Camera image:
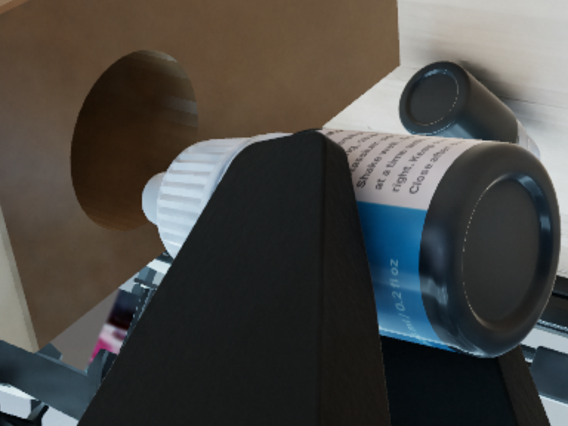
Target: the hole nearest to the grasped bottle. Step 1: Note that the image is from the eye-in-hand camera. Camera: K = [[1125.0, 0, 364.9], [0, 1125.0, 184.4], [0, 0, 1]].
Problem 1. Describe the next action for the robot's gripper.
Tilt the grasped bottle's back end 5.7 deg down in the image and 12.4 deg away from the camera, pivoting on its leading end. Shift the grasped bottle 6 mm up in the image. Then slide it straight in.
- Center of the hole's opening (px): (138, 141)
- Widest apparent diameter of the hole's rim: 186 px
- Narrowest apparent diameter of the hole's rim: 121 px
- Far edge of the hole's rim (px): (192, 158)
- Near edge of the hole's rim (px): (76, 121)
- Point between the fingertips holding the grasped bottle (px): (379, 180)
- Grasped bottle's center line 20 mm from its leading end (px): (286, 217)
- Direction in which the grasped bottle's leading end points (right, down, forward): [-0.76, -0.09, 0.64]
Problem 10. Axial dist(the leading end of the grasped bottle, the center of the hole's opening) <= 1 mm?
No
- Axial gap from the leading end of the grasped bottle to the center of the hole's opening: 6 mm
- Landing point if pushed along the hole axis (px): (121, 186)
